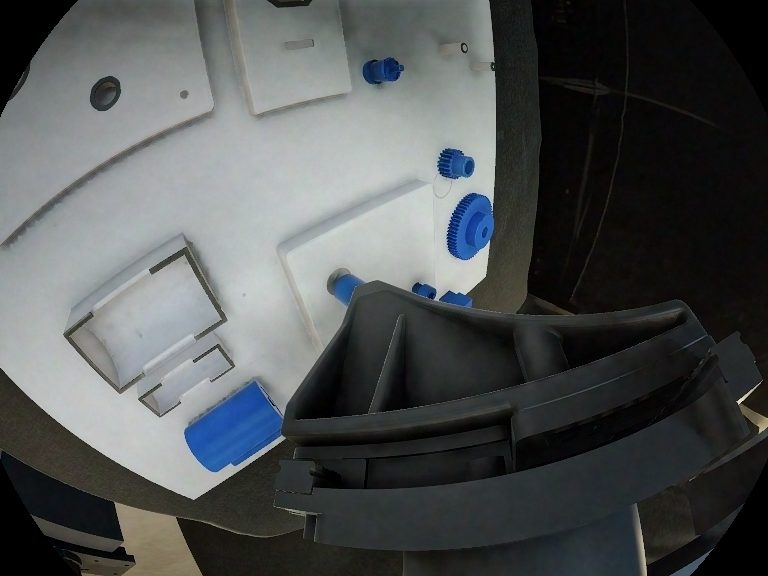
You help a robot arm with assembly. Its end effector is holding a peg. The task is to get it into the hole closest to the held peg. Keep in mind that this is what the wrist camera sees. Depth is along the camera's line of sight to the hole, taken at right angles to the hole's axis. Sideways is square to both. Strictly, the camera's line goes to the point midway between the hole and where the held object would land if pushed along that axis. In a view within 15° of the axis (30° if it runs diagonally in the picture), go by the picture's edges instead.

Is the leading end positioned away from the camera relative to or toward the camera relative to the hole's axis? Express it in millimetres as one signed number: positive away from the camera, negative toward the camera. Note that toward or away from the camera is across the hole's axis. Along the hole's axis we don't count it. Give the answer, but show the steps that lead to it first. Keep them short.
Leading end at (346, 288), hole at (339, 281)
Gap along the axis ≈ 10.6 mm
Pushed straight in, it lands at (335, 280)
Its miss has a component of 4.4 px toward the camera
Scale that way ≈ 1.31 px/mm
Offset = 4.4 / 1.31 = 3.4 mm
Answer: -3.4
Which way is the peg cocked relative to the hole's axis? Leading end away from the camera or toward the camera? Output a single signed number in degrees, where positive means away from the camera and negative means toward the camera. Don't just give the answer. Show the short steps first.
If it were straight, the peg would be seen about 46° from end-on
It's seen about 35° from end-on
Its back end leans 46 - 35 = 11° toward the camera, so its leading end points away from the camera
Answer: 11
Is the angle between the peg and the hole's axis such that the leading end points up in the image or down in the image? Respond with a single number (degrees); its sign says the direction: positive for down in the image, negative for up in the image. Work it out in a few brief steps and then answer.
Leading end at (346, 288)
10 mm back along its center line: (356, 294)
If it were straight, that would be at (358, 296)
The difference has a component of 0.2 px up in the image
At about 2.0 px/mm, that's 0.2 / 2.0 = 0.1 mm
Its back end leans asin(0.1 / 10) = 1° that way, so its leading end points down in the image
Answer: 1
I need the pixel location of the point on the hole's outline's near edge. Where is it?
(330, 275)
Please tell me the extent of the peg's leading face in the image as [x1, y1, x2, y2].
[333, 273, 359, 302]
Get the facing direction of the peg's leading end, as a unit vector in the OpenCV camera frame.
[-0.57, -0.33, 0.75]
